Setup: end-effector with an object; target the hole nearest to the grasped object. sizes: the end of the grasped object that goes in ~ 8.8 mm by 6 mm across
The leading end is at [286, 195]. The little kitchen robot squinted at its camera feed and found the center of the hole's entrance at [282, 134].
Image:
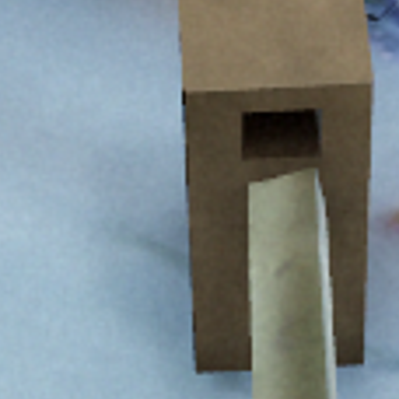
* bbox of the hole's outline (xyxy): [240, 108, 323, 160]
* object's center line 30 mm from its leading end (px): [293, 349]
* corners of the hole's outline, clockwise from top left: [240, 113], [323, 108], [322, 155], [241, 160]
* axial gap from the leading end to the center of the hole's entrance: 9 mm
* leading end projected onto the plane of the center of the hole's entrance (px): [282, 149]
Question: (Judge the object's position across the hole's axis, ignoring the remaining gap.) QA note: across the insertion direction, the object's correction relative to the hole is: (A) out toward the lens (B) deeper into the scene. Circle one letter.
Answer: A
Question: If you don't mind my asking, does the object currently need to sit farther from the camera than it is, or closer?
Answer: closer
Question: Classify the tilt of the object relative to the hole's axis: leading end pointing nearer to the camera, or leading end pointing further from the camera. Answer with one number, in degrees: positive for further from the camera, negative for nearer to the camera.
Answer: +5
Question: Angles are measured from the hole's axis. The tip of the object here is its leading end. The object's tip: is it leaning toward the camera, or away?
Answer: away
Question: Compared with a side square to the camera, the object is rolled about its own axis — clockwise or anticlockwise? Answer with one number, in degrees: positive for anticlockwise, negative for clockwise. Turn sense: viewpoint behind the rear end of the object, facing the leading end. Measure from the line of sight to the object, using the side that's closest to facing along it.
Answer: +13
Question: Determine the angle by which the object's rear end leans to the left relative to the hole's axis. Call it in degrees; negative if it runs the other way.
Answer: +1
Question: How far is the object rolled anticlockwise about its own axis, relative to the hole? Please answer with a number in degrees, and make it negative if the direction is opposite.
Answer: +15
